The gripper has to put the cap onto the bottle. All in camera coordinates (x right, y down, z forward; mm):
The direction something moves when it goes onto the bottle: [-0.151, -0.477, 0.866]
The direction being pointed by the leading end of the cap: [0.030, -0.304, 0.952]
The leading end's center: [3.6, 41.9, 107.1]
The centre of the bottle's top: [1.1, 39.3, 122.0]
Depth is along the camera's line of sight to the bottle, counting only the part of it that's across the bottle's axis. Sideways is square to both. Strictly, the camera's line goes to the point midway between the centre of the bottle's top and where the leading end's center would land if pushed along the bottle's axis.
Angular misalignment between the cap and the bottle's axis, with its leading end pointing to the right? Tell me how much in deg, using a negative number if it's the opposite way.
8
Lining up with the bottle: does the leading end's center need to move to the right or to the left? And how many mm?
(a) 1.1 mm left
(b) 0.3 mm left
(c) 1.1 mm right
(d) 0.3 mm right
a
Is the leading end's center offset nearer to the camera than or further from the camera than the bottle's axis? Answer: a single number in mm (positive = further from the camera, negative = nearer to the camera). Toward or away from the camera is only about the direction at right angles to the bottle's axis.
-4.7
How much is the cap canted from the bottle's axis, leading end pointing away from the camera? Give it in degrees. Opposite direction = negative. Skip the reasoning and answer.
13
